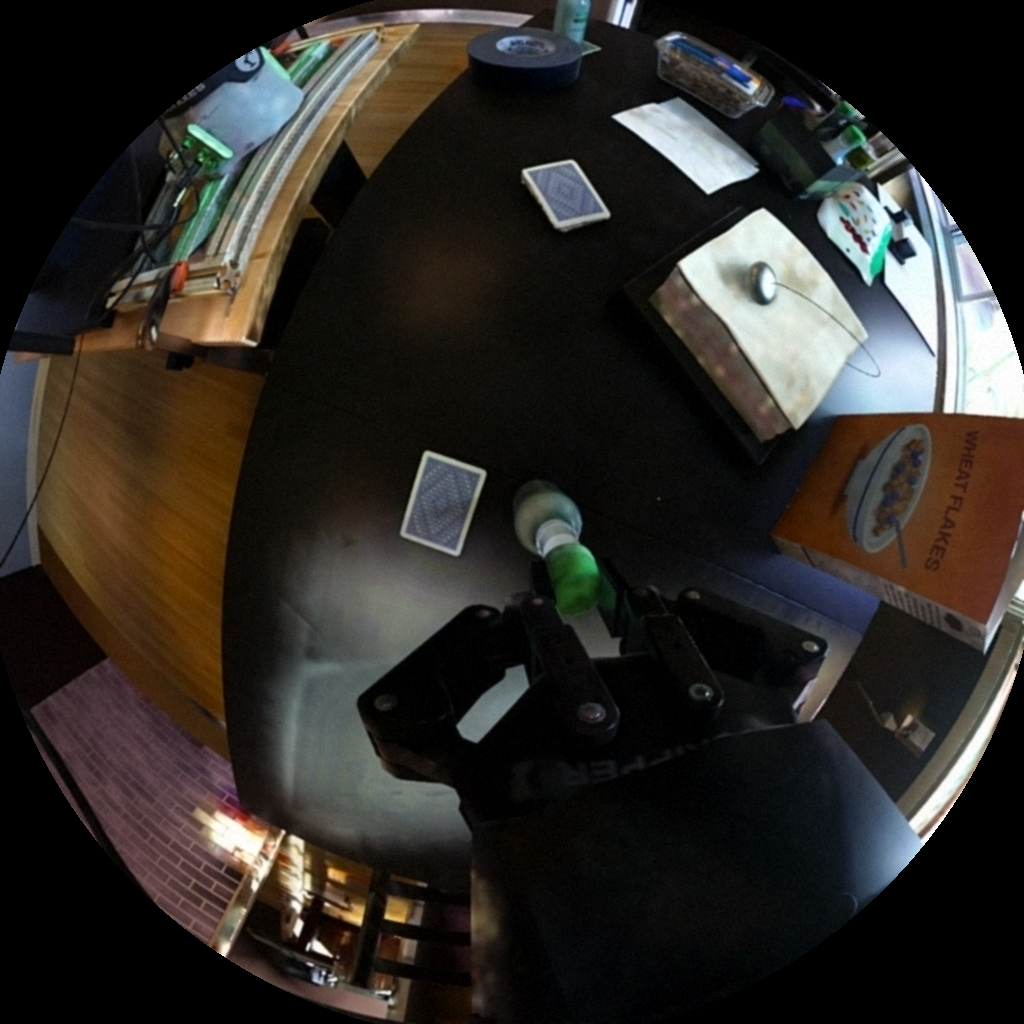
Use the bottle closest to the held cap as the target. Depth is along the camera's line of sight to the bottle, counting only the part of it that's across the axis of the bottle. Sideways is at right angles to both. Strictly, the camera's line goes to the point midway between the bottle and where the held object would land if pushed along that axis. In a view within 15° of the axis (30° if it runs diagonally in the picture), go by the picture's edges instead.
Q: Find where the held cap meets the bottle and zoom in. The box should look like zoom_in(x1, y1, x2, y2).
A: zoom_in(510, 500, 610, 600)
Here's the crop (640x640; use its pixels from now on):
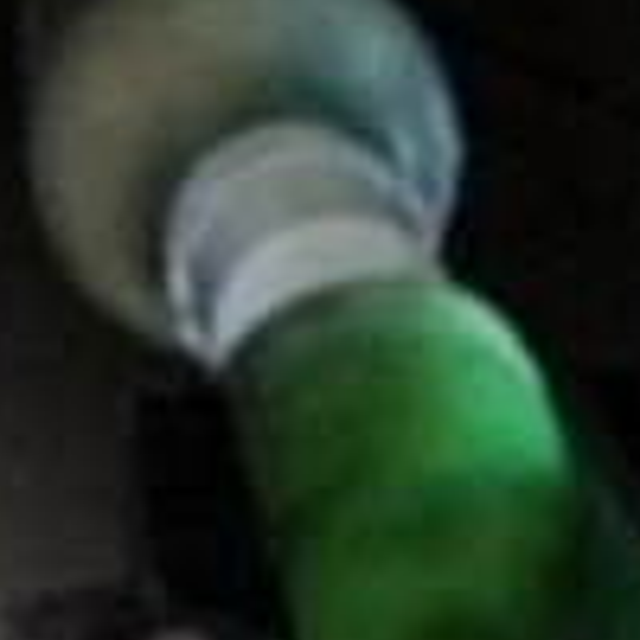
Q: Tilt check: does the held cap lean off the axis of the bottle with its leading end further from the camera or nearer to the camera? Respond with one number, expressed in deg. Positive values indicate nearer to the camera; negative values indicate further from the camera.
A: 16
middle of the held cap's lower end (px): (366, 414)
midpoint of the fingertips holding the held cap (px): (376, 499)
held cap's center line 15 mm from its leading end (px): (402, 540)
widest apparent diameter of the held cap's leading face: 335 px
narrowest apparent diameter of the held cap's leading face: 264 px
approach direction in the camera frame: [-0.01, -0.18, 0.98]
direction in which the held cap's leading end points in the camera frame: [-0.05, -0.46, 0.89]
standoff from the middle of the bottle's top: 18.7 mm
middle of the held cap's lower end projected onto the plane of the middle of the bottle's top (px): (331, 341)
